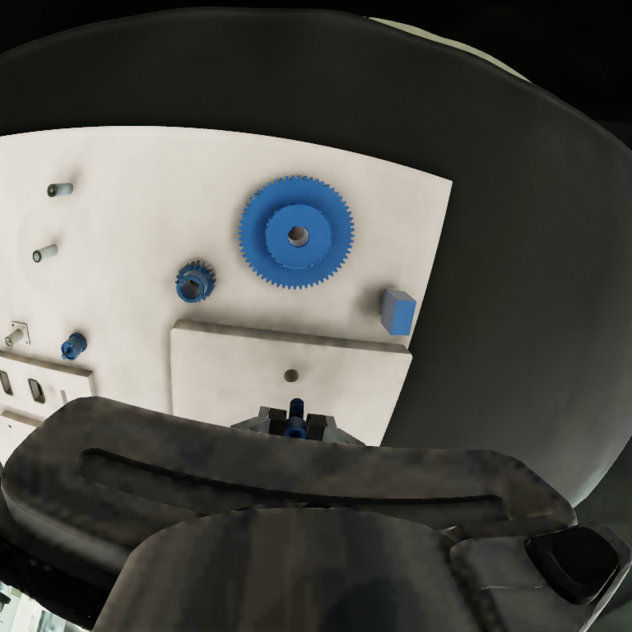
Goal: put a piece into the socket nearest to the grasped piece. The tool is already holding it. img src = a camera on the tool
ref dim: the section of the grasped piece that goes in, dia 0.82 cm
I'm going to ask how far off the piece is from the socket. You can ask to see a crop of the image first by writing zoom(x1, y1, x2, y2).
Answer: zoom(240, 360, 340, 460)
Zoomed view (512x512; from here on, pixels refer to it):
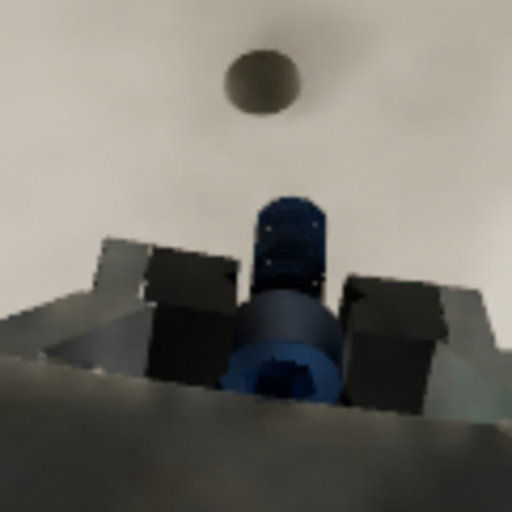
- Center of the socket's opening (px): (262, 84)
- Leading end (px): (291, 221)
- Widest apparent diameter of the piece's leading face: 71 px
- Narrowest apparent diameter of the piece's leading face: 55 px
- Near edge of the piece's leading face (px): (287, 193)
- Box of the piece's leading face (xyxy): [256, 193, 327, 248]
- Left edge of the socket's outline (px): (224, 88)
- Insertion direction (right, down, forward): [-0.13, -0.38, 0.92]

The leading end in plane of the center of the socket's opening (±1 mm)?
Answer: No
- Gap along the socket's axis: 12.9 mm
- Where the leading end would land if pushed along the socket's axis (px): (282, 158)

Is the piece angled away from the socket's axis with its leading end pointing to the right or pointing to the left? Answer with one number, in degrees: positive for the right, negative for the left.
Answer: +8

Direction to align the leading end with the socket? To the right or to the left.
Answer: Left

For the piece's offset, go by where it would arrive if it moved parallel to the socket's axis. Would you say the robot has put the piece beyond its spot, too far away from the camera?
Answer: Yes

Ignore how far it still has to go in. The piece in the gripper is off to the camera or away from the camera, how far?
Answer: Away from the camera, 11.2 mm.
